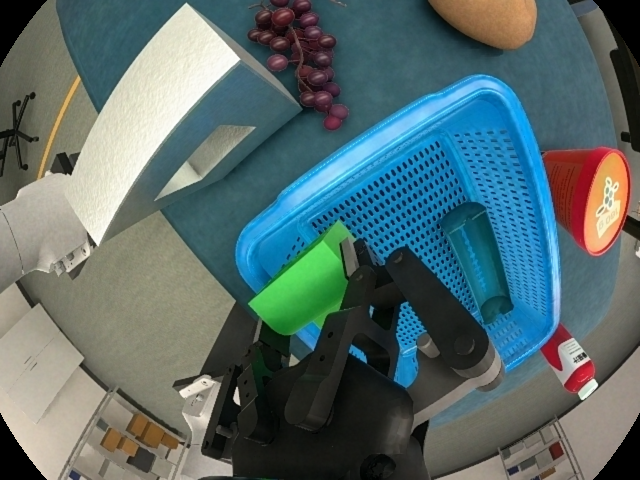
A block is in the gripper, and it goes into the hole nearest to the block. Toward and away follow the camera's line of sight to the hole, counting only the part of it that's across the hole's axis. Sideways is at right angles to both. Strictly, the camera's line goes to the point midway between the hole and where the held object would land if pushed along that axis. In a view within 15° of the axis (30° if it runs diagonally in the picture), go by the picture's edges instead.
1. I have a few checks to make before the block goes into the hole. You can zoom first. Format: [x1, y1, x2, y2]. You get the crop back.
[90, 0, 420, 330]
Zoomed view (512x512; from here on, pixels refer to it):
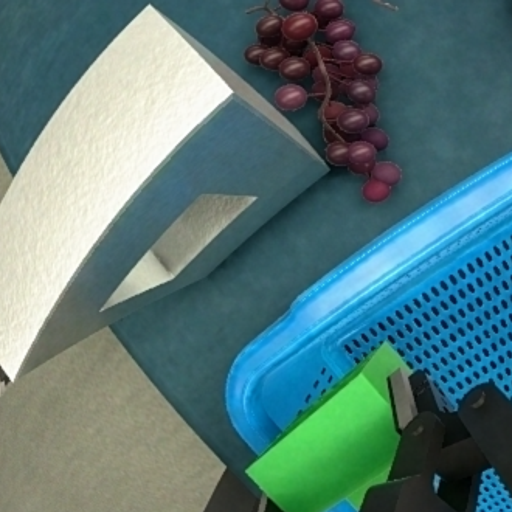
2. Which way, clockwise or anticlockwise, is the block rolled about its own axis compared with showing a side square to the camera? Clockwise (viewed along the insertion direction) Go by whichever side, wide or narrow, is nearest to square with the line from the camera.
anticlockwise
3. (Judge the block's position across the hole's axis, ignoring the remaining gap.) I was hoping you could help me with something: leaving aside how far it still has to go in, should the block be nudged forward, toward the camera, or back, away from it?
back
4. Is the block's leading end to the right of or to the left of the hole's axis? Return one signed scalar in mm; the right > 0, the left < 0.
+2.8
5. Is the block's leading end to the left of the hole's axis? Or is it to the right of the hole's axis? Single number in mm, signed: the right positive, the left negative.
+2.8
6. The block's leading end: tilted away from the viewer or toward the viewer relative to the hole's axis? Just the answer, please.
away
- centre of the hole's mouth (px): [183, 246]
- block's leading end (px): [321, 399]
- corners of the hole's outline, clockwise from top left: [201, 193], [258, 196], [173, 278], [98, 312]
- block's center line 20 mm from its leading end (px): [352, 434]
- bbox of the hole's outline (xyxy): [98, 193, 258, 312]
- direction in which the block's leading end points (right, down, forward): [-0.66, -0.75, -0.06]
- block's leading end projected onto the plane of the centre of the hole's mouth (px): [184, 236]
